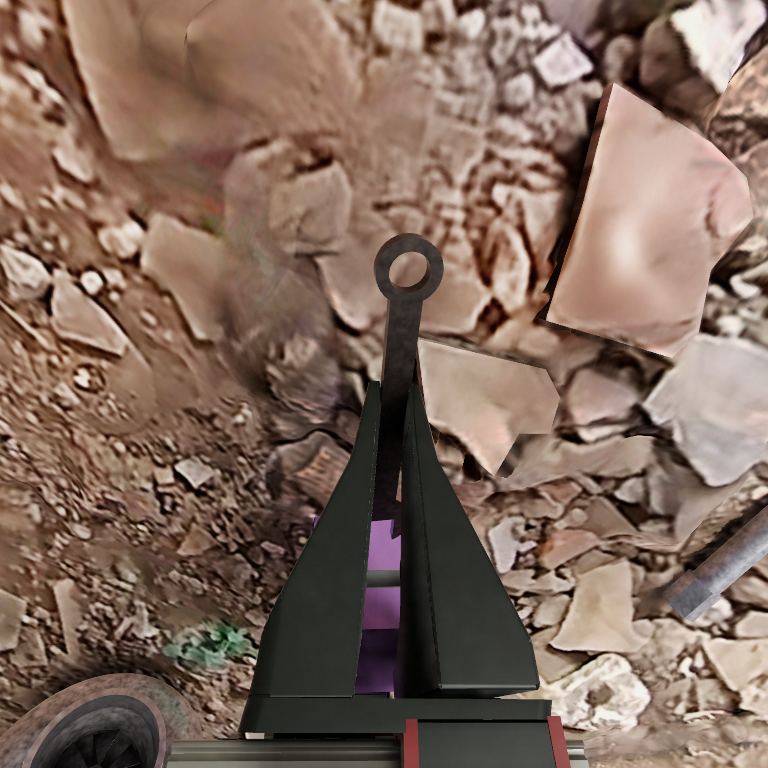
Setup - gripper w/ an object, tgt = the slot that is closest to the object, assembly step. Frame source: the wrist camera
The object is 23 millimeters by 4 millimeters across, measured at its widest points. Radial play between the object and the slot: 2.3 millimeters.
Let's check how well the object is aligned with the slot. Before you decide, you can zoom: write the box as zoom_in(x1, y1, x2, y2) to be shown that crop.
zoom_in(170, 250, 530, 610)
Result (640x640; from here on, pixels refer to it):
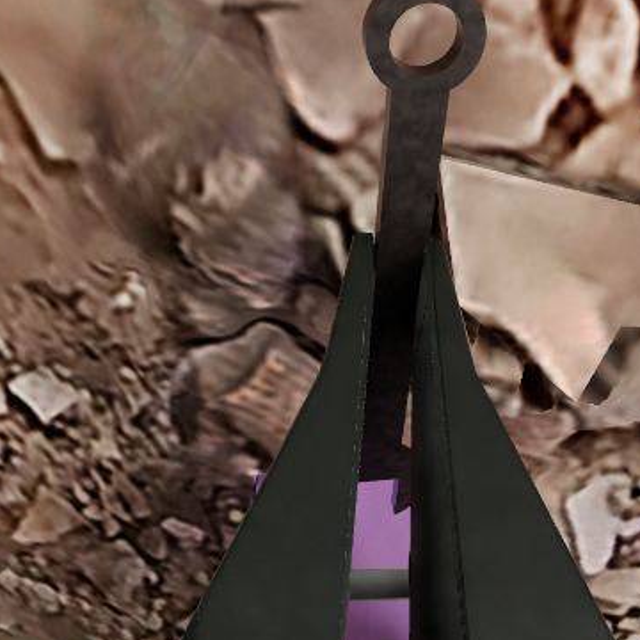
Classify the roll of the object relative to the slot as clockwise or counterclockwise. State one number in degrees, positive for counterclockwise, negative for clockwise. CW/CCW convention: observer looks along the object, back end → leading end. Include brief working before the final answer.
Across its leading end, its midline runs from x=340, y=512 to x=402, y=506
Matched to the slot, that would run from x=340, y=509 to x=402, y=510
So it's rolled about 7° counterclockwise
Answer: 7
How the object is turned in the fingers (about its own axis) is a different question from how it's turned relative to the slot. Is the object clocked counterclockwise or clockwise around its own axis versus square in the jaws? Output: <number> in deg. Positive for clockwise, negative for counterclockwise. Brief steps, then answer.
Across its leading end, its midline runs from x=340, y=512 to x=402, y=506
Square in the fingers, that would run from x=340, y=508 to x=402, y=510
So it's rolled about 8° counterclockwise
Answer: -8
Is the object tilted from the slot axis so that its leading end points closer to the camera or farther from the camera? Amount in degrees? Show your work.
Leading end at x=371, y=509
50 mm back along its center line: x=388, y=354
If it were straight, that would be at x=376, y=319
The difference has a component of 27.8 px closer to the camera
At about 2.4 px/mm, that's 27.8 / 2.4 = 11.6 mm
Its back end leans asin(11.6 / 50) = 13° that way, so its leading end points farther from the camera
Answer: 13 deg farther
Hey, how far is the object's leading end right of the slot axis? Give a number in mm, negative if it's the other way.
2.4
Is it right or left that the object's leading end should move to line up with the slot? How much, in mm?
2.4 mm left
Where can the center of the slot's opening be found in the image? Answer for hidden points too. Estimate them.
x=359, y=584
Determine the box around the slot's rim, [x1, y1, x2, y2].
[302, 569, 417, 600]
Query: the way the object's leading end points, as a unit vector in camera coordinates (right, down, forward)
[-0.07, 0.82, 0.57]
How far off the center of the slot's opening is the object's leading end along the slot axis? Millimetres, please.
22.9 mm
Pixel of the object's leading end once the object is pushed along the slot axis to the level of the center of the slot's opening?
x=369, y=584
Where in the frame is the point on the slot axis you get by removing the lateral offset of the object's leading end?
x=361, y=510
